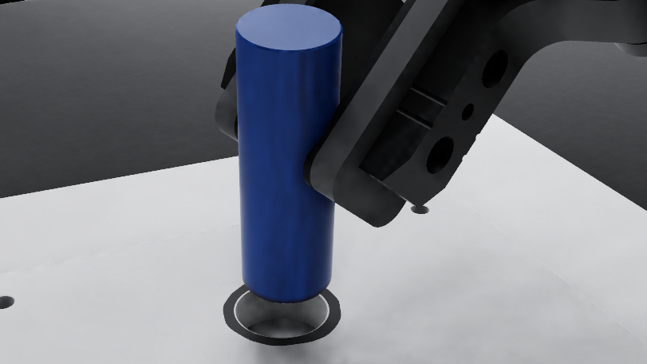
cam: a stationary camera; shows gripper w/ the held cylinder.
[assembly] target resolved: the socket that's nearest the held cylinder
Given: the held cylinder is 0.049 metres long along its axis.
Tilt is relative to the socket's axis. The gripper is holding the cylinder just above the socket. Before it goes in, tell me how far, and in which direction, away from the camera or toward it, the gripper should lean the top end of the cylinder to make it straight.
8.6 degrees, away from the camera
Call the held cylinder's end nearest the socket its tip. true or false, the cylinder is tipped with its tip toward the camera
false
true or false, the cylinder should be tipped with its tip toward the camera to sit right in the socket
true
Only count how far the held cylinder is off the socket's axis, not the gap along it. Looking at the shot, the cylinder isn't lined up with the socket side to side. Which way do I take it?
Left
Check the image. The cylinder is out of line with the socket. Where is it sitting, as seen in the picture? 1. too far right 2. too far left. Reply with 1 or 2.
1
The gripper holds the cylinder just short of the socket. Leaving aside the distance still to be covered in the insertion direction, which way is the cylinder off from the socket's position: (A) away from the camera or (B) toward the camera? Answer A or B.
B
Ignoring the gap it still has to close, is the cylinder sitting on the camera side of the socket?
Yes
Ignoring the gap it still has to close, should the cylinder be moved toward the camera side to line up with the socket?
No
